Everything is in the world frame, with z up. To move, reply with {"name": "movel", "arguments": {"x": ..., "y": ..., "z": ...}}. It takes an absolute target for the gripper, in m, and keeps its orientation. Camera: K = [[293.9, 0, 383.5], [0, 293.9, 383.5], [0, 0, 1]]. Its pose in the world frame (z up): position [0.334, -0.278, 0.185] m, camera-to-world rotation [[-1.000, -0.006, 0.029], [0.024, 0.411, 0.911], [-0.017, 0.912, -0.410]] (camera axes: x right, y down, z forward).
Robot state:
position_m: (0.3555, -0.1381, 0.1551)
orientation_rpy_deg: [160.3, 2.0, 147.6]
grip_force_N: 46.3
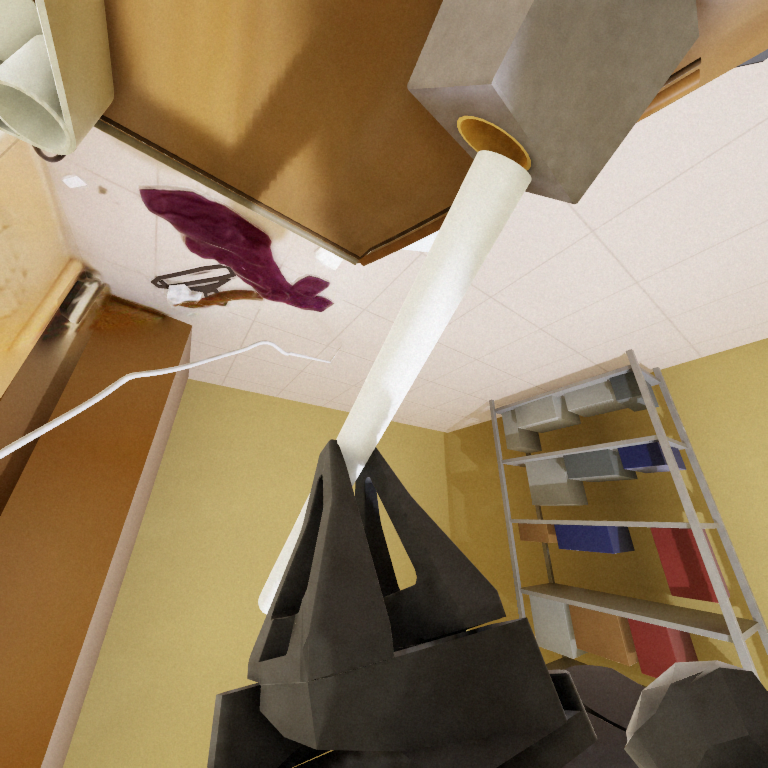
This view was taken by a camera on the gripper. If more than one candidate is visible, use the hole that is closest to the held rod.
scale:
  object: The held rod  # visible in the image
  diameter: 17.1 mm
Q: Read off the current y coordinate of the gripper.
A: -0.1381 m

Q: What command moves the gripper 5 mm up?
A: {"name": "movel", "arguments": {"x": 0.3555, "y": -0.1381, "z": 0.1601}}
